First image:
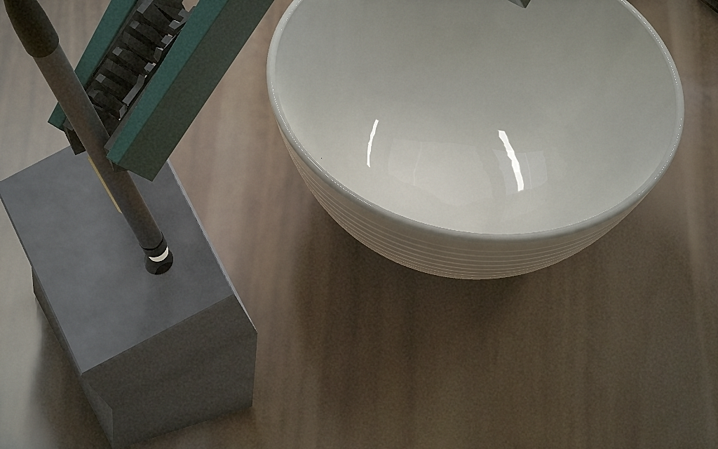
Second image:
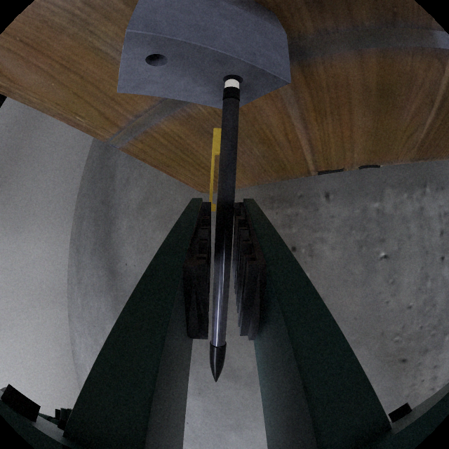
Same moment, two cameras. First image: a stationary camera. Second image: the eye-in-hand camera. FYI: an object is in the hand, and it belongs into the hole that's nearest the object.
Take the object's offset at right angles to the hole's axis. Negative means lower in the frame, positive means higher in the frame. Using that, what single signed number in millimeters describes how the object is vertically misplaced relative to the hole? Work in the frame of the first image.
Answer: +1.5 mm
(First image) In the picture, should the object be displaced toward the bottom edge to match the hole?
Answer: Yes
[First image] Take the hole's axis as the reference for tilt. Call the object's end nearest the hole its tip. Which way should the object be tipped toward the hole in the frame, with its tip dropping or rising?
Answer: rising
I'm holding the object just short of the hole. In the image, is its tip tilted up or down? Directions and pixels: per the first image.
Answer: Down
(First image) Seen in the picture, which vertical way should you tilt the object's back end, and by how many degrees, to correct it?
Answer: Down, 2°
